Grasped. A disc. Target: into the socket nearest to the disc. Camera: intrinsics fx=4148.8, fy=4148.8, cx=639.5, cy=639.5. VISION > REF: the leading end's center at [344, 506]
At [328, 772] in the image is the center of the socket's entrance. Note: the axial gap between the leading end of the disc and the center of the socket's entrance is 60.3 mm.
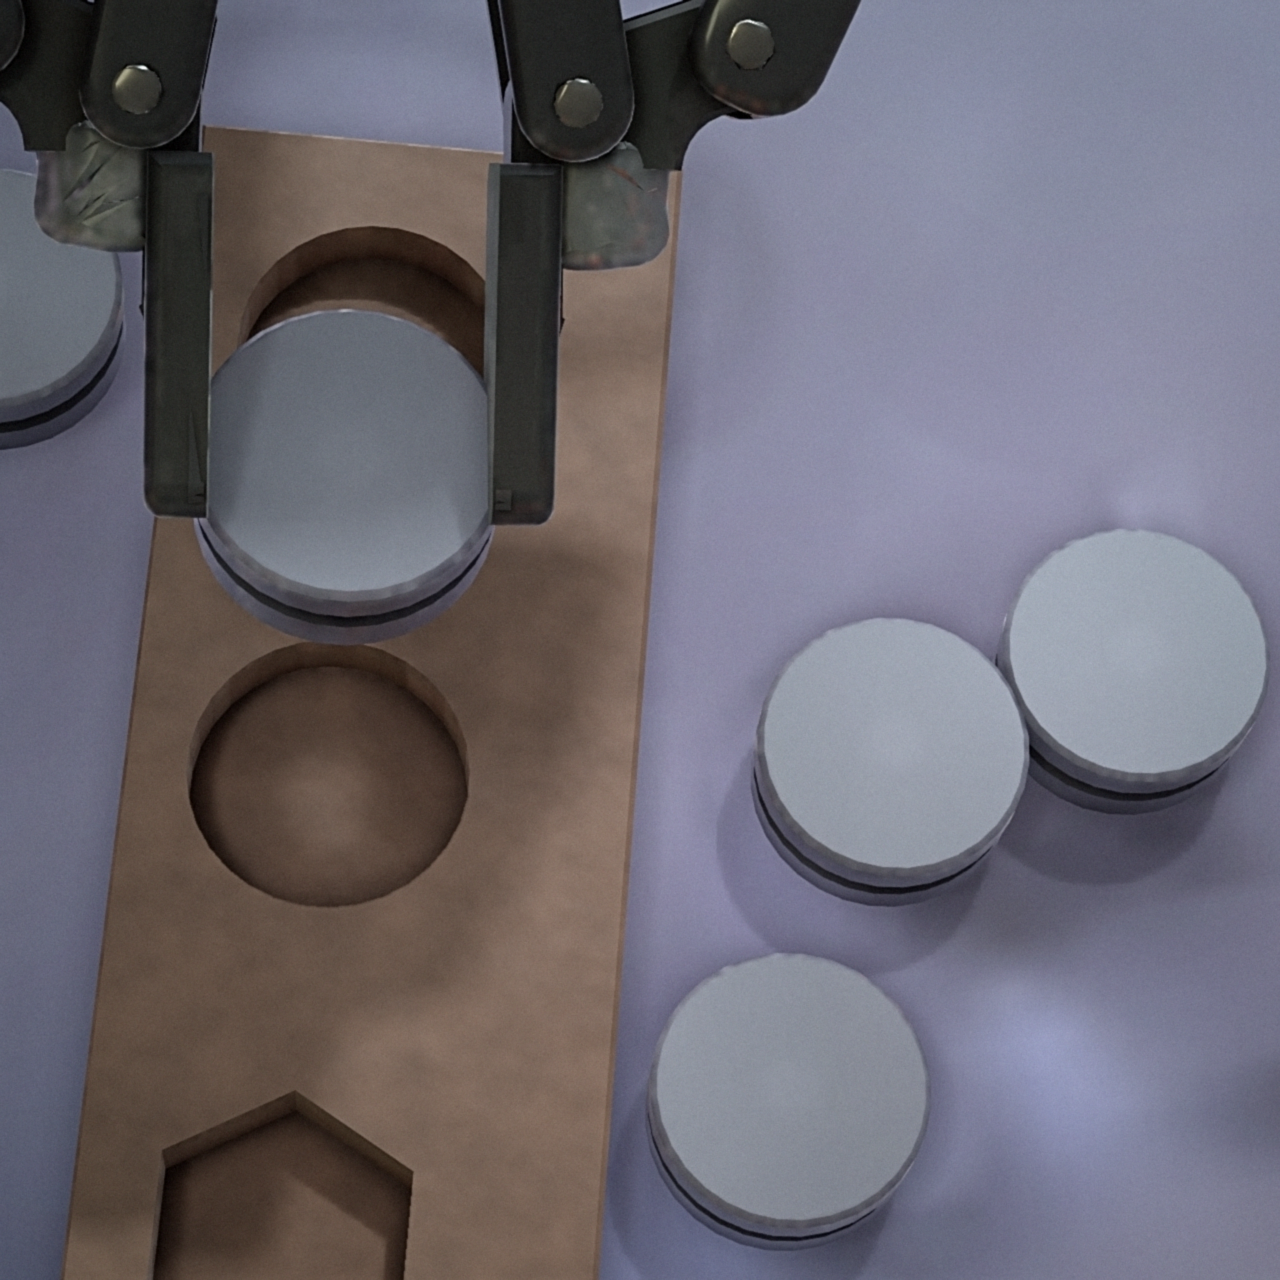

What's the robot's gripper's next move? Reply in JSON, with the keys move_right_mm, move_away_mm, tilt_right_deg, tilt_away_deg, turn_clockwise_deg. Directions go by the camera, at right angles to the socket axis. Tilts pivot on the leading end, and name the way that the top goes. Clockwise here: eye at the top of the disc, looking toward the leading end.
{"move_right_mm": -2.4, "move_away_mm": -10.4, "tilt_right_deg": -2, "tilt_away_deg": 0, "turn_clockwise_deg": 0}
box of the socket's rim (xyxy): [186, 639, 469, 907]
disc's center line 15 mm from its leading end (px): [348, 453]
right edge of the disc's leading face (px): [495, 506]
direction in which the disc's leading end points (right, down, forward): [-0.10, 0.35, 0.93]
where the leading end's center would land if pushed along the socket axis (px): [346, 692]
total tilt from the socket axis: 2°
